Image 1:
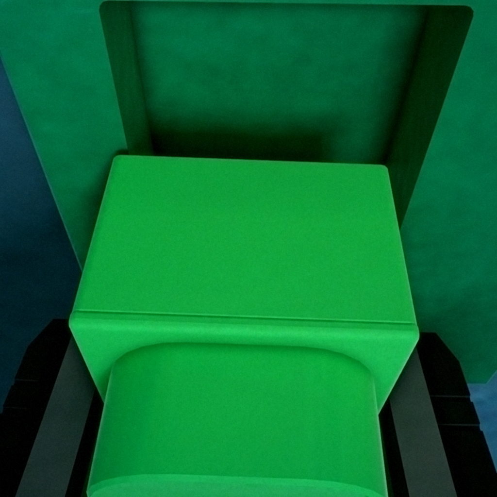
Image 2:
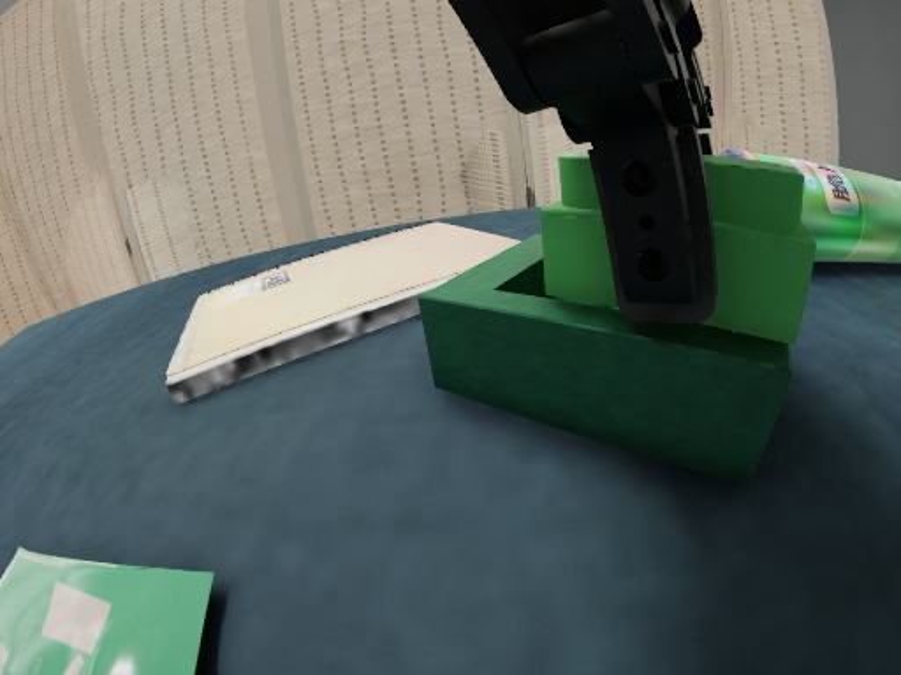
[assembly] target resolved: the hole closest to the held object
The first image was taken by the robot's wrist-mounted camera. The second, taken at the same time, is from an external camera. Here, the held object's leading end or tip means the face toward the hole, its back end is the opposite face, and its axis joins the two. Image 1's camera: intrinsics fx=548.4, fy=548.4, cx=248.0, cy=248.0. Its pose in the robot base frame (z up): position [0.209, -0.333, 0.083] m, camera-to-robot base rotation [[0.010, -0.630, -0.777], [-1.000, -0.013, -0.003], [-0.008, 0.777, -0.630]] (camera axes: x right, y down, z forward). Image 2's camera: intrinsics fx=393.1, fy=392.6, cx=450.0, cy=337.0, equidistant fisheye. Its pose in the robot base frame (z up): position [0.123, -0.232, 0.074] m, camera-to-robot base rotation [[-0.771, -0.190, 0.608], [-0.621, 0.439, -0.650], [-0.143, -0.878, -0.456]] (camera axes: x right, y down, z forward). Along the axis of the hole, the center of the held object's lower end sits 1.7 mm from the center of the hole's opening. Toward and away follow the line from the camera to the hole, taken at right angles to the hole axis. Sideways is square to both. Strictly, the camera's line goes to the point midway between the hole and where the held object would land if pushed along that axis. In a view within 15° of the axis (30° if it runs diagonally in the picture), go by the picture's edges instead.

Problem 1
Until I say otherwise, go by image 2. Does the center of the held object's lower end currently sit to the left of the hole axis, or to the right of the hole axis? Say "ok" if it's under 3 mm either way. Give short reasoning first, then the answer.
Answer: Leading end at (676, 291), hole at (623, 284)
Gap along the axis ≈ 1.7 mm
Pushed straight in, it lands at (675, 297)
Its miss has a component of 52.8 px to the right
Scale that way ≈ 3.53 px/mm
Offset = 52.8 / 3.53 = 15.0 mm
Final answer: Right

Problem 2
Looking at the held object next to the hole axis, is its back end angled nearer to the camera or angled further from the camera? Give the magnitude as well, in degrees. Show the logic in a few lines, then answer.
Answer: Leading end at (676, 291)
10 mm back along its center line: (679, 255)
If it were straight, that would be at (678, 255)
The difference has a component of 0.2 px nearer to the camera
At about 1.14 px/mm, that's 0.2 / 1.14 = 0.2 mm
Its back end leans asin(0.2 / 10) = 1° that way, so its leading end points further from the camera
Final answer: 1° nearer

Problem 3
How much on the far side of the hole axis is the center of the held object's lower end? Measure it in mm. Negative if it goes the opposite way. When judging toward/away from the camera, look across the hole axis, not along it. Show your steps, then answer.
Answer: Image 2: leading end at (676, 291), hole at (623, 284)
Image 1: leading end at (245, 308), hole at (271, 236)
Let g be the gap along the axis, d the offset away from image 2's camera, and s the offset to the right in image 2
s ≈ 14.9 mm
In image 2 it looks -1.1 mm out along the axis: 0.94 g + 0.35 d - 0.02 s = -1.1
In image 1 it looks -4.4 mm across the axis (right is positive): 0.99 d + 0.13 s = -4.4
Solving: g = 1.5 mm, d = -6.4 mm
Final answer: -6.4

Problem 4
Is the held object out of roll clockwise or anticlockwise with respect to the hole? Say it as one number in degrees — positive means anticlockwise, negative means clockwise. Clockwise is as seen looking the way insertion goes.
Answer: -1
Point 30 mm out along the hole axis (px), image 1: (276, 453)
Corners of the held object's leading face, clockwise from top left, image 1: (112, 153), (389, 164), (320, 394), (164, 389)
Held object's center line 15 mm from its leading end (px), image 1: (242, 397)
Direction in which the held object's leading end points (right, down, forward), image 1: [0.03, -0.78, 0.63]
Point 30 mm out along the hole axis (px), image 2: (622, 177)
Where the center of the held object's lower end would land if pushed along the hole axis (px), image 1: (245, 299)

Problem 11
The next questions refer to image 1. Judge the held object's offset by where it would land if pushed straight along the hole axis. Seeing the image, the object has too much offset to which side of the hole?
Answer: The left

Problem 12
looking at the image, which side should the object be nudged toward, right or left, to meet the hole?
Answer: right

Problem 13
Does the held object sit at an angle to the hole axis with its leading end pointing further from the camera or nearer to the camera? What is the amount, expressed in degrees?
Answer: 0°
